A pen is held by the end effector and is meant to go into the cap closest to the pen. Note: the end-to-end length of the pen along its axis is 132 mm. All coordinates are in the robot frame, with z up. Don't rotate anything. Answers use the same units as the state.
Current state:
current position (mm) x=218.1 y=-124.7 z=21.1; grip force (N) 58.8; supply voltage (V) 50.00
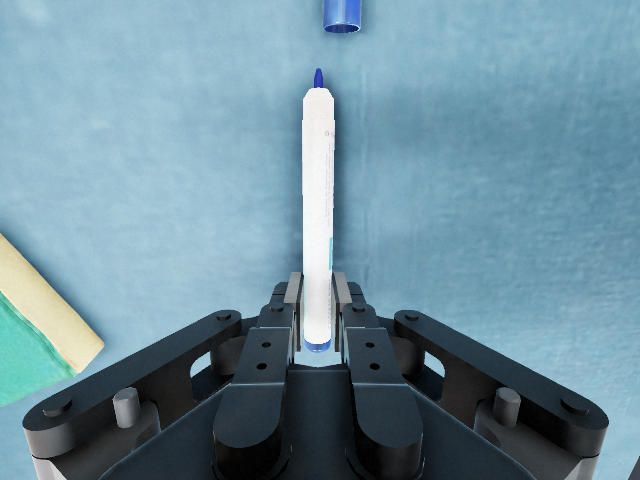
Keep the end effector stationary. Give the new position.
x=218.1 y=-124.7 z=21.1
